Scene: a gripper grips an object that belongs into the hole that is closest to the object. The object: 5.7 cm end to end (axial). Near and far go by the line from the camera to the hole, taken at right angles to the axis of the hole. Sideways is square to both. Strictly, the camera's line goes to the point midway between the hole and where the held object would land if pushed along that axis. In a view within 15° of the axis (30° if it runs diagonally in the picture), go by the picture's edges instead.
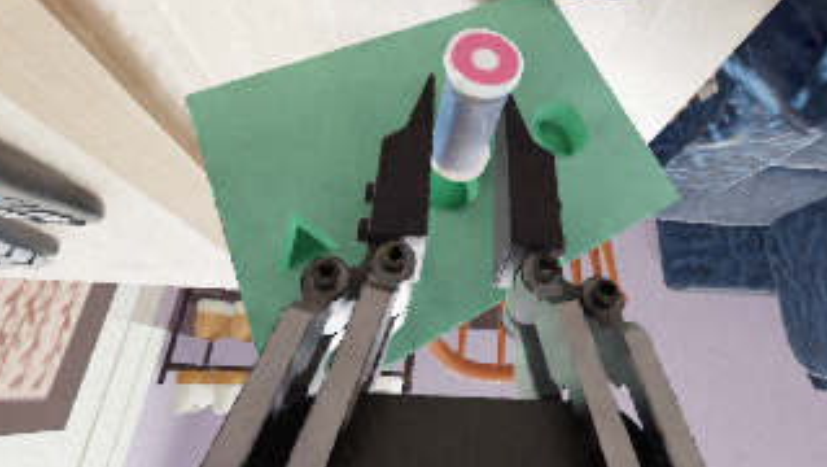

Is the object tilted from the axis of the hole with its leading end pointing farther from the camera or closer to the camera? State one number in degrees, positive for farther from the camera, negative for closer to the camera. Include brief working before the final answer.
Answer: Leading end at [456, 154]
50 mm back along its center line: [485, 69]
If it were straight, that would be at [486, 88]
The difference has a component of 18.4 px farther from the camera
At about 3.22 px/mm, that's 18.4 / 3.22 = 5.7 mm
Its tail end leans asin(5.7 / 50) = 7° that way, so its leading end points closer to the camera
Answer: -7
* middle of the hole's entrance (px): [446, 179]
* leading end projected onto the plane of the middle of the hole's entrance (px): [448, 172]
